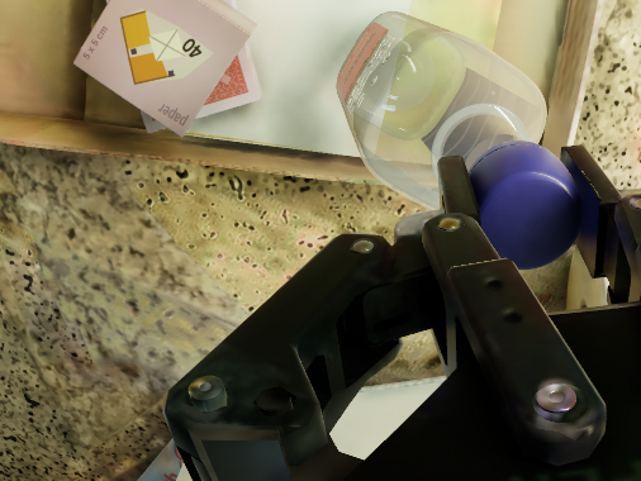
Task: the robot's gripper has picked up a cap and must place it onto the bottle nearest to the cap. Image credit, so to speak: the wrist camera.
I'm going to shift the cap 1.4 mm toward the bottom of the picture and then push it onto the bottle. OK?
Not yet. That move goes the wrong way. Swing the cap's rear end 10 deg to the right and 5 deg toward the top of the picture, pivoting on its leading end. Move the cap 1.4 mm toward the top of the picture. Then push it straight on.

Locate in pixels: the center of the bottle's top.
(500, 172)

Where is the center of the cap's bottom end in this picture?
(514, 187)

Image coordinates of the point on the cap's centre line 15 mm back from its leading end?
(524, 212)

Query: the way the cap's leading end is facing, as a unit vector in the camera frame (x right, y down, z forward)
[-0.01, -0.33, 0.95]

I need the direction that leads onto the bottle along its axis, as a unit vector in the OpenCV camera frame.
[-0.18, -0.24, 0.95]

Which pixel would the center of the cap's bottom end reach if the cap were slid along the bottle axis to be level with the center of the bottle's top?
(502, 176)

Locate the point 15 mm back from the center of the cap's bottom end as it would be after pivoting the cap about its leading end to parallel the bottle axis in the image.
(534, 207)
